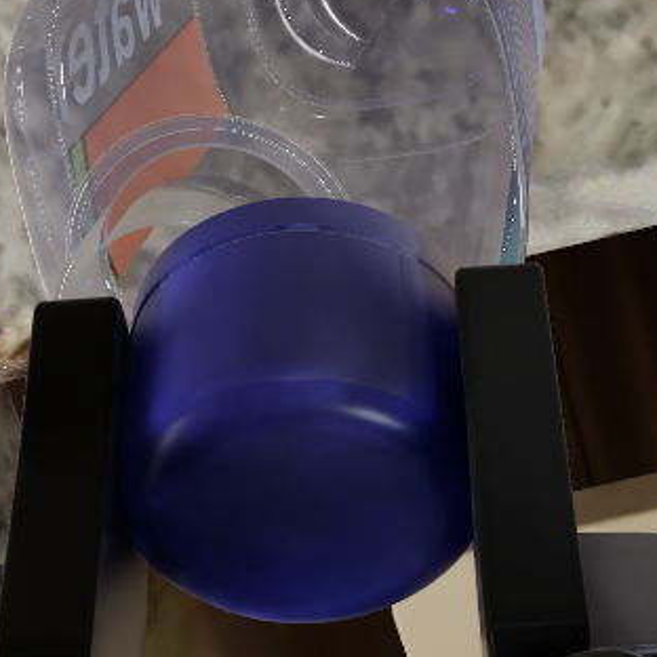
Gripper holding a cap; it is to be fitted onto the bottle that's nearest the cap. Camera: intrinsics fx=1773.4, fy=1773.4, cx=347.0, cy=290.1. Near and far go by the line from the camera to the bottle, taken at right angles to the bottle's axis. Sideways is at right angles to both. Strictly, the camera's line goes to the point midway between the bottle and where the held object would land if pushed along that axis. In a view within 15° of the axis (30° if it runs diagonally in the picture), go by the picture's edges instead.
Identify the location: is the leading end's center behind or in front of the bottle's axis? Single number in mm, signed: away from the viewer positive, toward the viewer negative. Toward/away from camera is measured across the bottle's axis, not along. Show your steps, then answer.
Leading end at (303, 328), bottle at (177, 329)
Gap along the axis ≈ 11.1 mm
Pushed straight on, it lands at (319, 284)
Its miss has a component of 101.4 px toward the viewer
Scale that way ≈ 9.39 px/mm
Offset = 101.4 / 9.39 = 10.8 mm
=> -10.8

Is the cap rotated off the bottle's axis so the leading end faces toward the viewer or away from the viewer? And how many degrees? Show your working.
Leading end at (303, 328)
20 mm back along its center line: (303, 493)
If it were straight, that would be at (266, 424)
The difference has a component of 54.7 px away from the viewer
At about 10.95 px/mm, that's 54.7 / 10.95 = 5.0 mm
Its tail end leans asin(5.0 / 20) = 14° that way, so its leading end points toward the viewer
=> 14 degrees toward

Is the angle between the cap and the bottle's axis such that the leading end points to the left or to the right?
left

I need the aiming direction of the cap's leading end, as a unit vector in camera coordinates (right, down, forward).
[-0.02, -0.66, 0.75]
